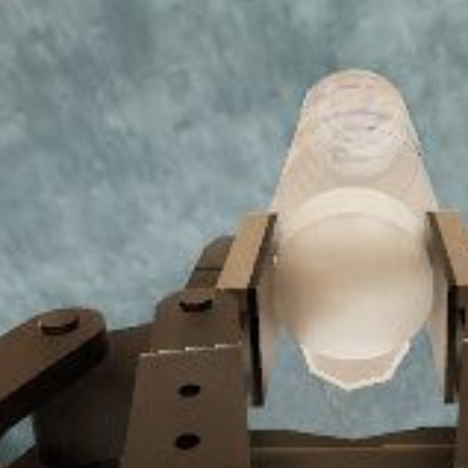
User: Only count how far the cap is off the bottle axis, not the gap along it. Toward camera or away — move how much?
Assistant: 23.9 mm away from the camera.
